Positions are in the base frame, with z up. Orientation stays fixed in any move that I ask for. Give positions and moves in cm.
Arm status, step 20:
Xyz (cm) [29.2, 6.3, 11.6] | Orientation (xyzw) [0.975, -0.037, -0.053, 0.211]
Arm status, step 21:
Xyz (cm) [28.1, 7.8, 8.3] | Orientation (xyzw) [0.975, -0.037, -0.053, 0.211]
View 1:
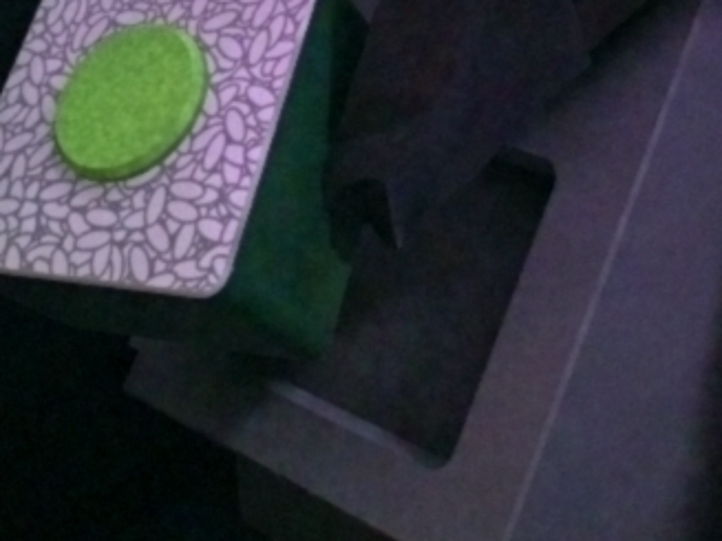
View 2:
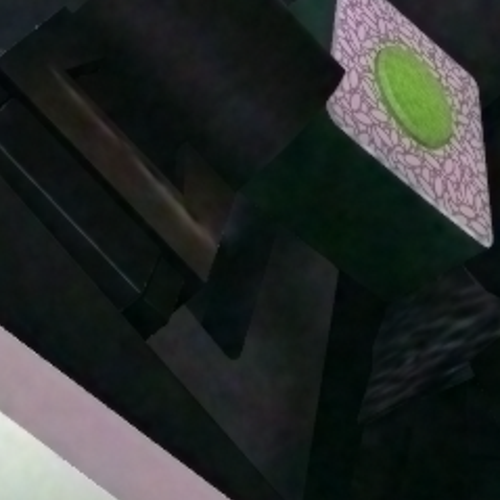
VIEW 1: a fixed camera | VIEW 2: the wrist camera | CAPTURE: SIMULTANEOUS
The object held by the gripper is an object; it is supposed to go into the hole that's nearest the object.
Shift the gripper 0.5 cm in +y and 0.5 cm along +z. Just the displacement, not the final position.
[0.0, 0.5, 0.5]

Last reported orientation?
[0.975, -0.037, -0.053, 0.211]
